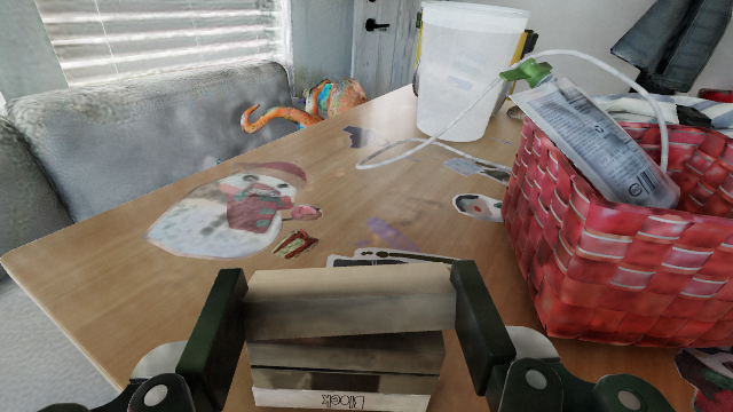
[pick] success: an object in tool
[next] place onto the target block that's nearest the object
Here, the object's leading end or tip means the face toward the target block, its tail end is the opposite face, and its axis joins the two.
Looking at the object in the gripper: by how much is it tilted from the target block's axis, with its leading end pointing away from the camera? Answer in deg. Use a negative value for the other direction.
-20
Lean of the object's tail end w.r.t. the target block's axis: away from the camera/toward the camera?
Away
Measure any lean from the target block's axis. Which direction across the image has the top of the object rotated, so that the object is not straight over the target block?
Left
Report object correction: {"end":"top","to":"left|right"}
{"end":"top","to":"right"}
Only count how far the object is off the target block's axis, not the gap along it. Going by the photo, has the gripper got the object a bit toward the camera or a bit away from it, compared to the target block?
A bit toward the camera, 4.4 mm.
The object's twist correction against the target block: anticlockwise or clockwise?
The twist correction is clockwise.
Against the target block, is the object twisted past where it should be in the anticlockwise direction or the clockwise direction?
anticlockwise
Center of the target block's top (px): (348,320)
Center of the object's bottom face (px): (351,315)
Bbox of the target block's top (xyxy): [243, 291, 447, 354]
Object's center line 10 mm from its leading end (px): (350,291)
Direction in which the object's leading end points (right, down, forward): [0.03, 0.97, 0.25]
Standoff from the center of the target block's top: 8.8 mm
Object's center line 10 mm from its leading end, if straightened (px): (353,297)
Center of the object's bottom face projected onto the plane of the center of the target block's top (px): (350,330)
